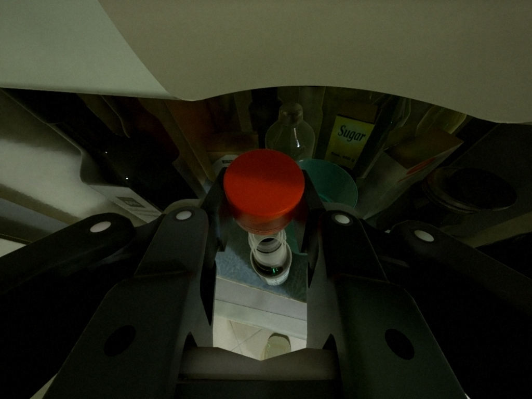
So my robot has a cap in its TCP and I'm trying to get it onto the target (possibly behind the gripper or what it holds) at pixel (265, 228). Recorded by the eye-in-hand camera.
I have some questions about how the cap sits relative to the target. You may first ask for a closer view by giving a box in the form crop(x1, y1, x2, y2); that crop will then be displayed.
crop(170, 130, 340, 300)
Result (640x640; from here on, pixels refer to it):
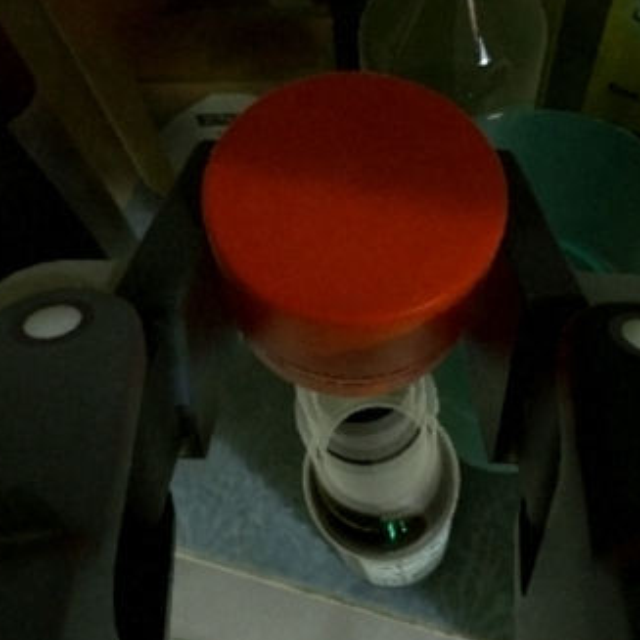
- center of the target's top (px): (359, 371)
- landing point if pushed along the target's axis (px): (374, 404)

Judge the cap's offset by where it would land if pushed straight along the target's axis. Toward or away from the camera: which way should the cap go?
Away from the camera

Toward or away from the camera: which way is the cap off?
Toward the camera
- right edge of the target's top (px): (424, 358)
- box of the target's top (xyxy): [294, 313, 424, 436]
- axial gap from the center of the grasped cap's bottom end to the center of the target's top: 46.4 mm

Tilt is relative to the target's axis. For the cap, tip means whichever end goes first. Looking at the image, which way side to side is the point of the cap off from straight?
Left

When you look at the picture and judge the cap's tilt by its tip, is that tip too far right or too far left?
The tip is too far left.
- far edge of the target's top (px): (348, 314)

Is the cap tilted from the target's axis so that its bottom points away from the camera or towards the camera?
away

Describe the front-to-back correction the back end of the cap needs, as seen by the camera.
Leaning away from the camera
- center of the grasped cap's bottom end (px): (352, 280)
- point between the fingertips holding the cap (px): (354, 209)
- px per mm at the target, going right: 5.0
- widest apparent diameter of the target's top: 131 px
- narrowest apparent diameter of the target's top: 121 px
